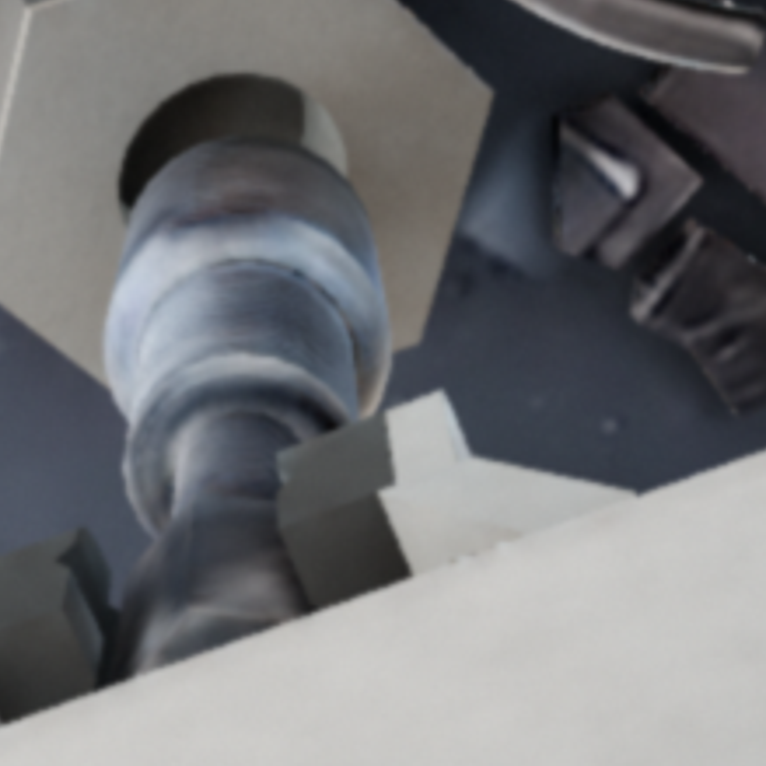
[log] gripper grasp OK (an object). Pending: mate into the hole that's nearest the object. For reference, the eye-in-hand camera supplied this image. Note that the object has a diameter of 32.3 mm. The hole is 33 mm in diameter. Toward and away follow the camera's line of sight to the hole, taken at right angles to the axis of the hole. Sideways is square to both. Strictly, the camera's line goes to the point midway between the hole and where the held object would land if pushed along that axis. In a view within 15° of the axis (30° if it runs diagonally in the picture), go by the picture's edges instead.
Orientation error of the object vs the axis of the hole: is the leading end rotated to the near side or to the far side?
far side
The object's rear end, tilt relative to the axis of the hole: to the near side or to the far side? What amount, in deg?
11 degrees to the near side
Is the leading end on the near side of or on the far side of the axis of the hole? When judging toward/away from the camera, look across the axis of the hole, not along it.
near side
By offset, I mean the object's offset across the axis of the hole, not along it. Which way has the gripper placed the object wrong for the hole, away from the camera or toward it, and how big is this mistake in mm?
Toward the camera, 1.7 mm.
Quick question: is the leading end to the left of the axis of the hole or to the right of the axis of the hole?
left
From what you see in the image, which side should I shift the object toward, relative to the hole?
The right
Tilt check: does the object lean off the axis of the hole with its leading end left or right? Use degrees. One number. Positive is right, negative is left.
9
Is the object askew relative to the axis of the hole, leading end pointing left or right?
right
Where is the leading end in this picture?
(249, 253)
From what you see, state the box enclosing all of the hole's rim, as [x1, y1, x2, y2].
[118, 72, 347, 293]
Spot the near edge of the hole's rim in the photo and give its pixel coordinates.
(178, 90)
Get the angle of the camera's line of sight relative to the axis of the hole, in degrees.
25
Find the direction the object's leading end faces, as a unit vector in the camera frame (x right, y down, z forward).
[0.03, -0.24, 0.97]
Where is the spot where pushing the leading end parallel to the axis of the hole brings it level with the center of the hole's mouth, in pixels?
(210, 185)
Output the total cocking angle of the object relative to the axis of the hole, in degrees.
14
